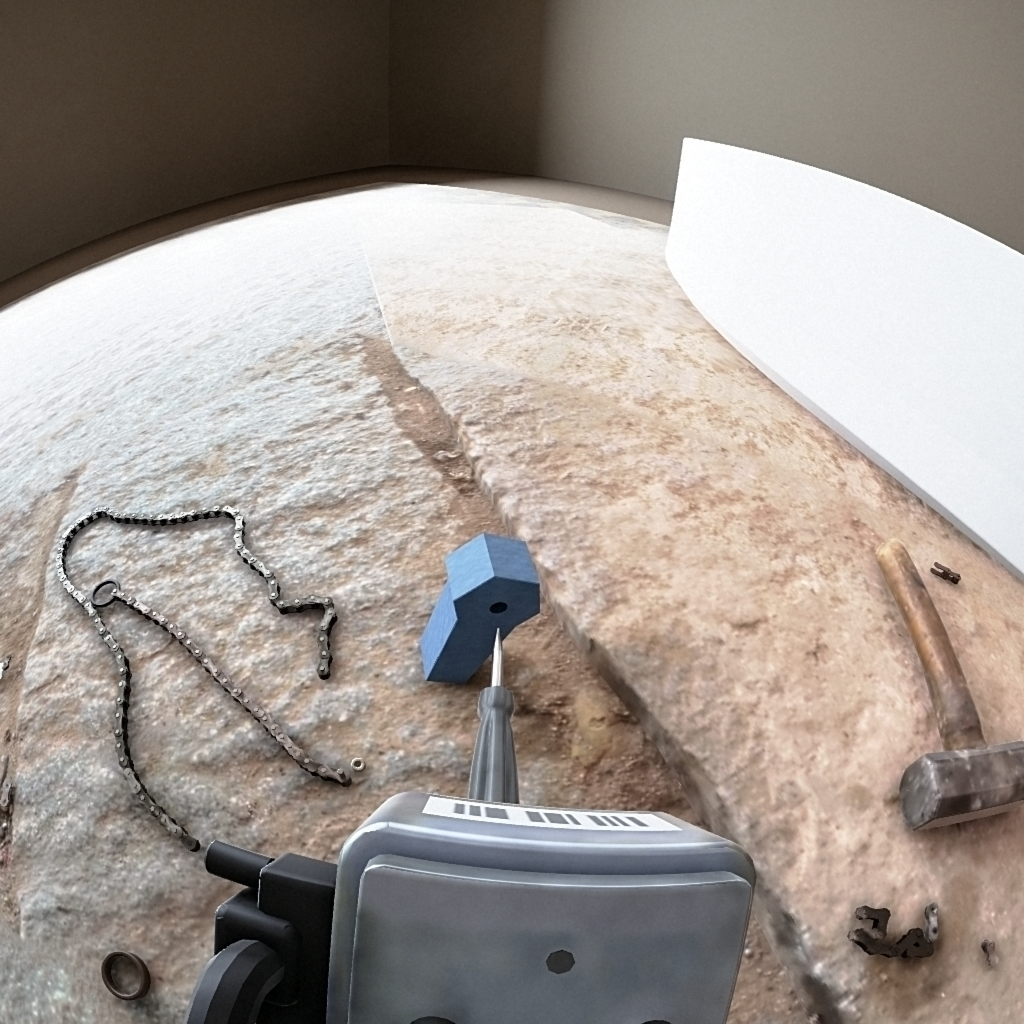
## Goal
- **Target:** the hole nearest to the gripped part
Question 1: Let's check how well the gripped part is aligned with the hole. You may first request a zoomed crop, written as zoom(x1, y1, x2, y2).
zoom(450, 580, 550, 680)
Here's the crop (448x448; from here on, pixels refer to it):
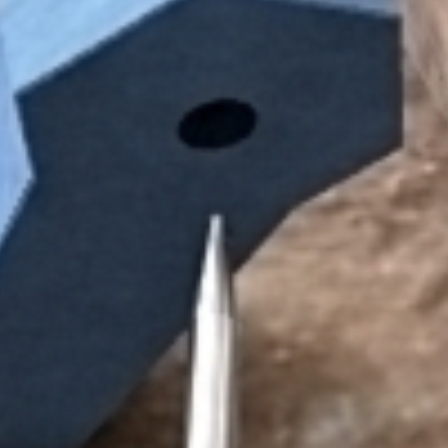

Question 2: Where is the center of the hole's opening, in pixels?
[217, 125]

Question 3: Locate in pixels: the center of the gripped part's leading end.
[217, 222]

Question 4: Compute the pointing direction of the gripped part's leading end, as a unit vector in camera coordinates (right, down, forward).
[0.00, -0.42, 0.91]

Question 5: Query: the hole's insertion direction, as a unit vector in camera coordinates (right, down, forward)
[-0.22, -0.66, 0.71]

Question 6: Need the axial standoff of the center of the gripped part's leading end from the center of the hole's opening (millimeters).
14

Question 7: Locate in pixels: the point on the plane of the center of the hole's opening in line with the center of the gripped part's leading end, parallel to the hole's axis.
[196, 135]

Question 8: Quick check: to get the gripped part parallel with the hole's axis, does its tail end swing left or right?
Right

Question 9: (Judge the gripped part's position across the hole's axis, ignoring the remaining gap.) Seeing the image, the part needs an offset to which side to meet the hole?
The right

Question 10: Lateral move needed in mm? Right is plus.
3 mm

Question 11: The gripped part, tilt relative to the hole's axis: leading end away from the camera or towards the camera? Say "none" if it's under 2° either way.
Away

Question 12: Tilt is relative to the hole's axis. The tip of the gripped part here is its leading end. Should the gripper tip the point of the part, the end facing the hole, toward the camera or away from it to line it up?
Toward the camera

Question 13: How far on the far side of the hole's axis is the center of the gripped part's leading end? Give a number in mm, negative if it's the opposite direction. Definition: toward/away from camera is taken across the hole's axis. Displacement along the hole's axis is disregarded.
1

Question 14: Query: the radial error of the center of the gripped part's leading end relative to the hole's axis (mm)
3
